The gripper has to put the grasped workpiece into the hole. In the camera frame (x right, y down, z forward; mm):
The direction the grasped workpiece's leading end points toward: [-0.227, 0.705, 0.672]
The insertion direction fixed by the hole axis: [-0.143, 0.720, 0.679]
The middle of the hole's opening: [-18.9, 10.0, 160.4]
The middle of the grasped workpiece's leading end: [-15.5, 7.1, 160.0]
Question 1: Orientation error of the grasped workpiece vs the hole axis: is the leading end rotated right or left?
Left
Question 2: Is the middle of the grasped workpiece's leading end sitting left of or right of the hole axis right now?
Right
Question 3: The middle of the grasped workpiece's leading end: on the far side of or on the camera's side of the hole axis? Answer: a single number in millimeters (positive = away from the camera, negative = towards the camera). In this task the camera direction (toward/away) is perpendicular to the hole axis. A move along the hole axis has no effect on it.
2
